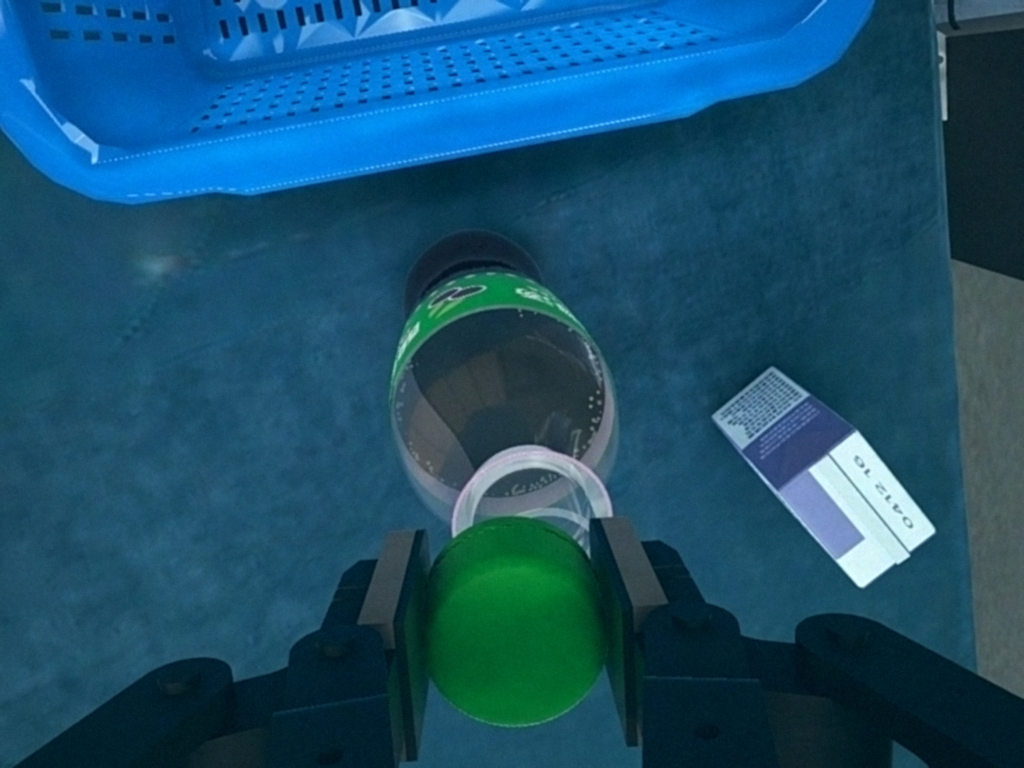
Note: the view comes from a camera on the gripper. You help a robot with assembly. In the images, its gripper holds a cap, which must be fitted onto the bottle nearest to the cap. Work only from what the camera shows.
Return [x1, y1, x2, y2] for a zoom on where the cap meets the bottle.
[340, 418, 690, 768]
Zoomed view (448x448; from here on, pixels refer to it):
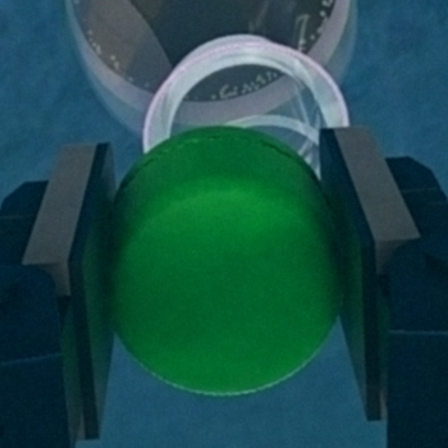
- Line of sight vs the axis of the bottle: 32°
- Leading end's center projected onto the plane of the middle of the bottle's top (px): (214, 195)
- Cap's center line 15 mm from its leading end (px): (224, 286)
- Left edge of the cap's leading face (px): (111, 252)
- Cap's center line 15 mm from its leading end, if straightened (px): (232, 296)
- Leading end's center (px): (220, 229)
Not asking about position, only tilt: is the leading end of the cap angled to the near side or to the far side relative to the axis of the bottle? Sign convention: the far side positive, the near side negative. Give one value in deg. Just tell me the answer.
+7
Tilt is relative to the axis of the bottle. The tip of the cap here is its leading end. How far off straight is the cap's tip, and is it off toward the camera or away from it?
7°, away from the camera
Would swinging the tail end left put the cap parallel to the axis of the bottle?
No
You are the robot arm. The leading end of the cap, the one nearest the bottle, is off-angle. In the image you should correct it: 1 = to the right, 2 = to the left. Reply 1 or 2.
2
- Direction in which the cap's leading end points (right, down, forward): [-0.03, -0.22, 0.97]
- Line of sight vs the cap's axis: 27°
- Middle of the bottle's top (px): (261, 191)
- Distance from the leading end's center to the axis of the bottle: 6.8 mm
